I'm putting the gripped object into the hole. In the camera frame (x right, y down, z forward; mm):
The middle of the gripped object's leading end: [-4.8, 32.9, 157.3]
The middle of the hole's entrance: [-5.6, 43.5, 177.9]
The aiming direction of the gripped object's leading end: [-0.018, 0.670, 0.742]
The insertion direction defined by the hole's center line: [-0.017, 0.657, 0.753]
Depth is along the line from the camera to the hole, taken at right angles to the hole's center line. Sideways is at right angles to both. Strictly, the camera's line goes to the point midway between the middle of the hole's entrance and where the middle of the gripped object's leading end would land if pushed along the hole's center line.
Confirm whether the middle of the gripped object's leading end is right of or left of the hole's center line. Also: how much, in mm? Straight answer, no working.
0 mm
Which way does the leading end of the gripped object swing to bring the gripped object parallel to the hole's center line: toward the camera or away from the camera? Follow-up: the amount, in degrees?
away, 1 deg
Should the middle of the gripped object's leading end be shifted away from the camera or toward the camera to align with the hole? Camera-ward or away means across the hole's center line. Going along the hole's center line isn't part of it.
away
